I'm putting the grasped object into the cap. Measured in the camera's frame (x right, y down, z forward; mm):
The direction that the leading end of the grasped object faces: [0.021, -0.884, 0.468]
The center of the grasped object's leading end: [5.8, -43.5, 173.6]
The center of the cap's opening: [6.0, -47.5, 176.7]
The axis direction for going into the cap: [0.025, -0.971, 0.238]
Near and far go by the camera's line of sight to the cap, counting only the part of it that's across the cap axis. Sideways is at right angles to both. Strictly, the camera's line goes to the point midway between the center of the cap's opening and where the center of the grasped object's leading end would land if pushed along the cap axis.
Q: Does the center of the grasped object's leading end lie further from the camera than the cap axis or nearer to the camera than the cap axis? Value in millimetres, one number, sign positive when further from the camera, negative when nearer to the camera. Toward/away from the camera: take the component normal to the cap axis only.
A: -2.1
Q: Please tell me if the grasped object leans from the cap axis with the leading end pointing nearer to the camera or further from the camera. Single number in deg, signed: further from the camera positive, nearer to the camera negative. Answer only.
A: 14
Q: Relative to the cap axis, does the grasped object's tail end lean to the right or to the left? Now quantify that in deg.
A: 0°
